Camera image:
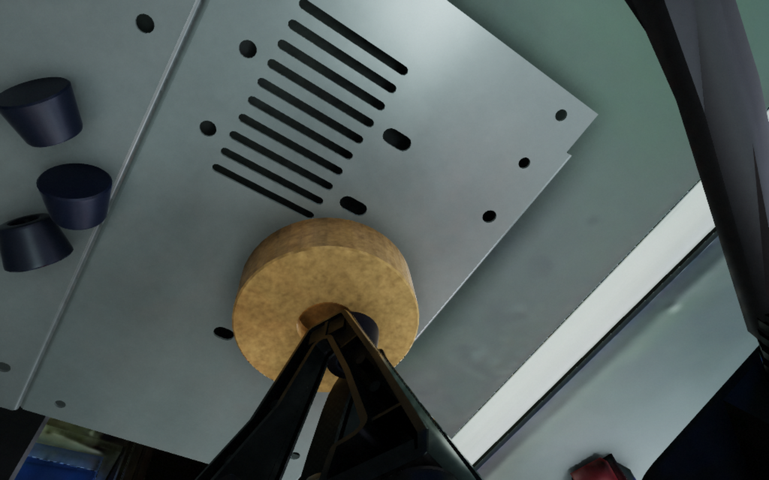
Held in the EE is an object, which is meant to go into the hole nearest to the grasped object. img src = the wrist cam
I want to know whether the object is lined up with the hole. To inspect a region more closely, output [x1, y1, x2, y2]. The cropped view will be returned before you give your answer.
[260, 220, 430, 390]
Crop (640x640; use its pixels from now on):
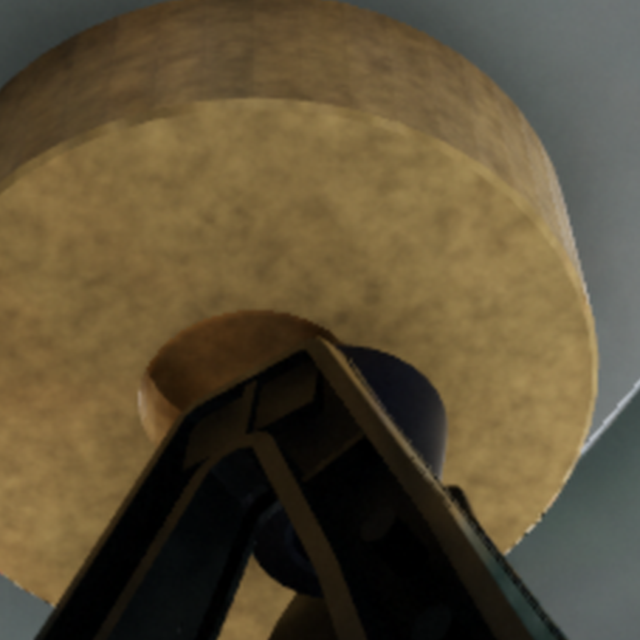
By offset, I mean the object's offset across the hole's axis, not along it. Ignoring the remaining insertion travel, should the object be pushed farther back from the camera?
Yes.
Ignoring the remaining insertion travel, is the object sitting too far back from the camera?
No.
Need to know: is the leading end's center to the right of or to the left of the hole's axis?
Right
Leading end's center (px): (336, 428)
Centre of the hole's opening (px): (253, 401)
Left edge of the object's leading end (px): (225, 432)
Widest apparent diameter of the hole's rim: 228 px
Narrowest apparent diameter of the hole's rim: 176 px
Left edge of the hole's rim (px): (138, 407)
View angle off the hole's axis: 40 degrees
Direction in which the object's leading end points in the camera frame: [-0.08, -0.52, 0.85]
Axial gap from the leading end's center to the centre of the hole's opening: 7.1 mm
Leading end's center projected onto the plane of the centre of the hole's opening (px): (333, 373)
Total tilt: 1 degree
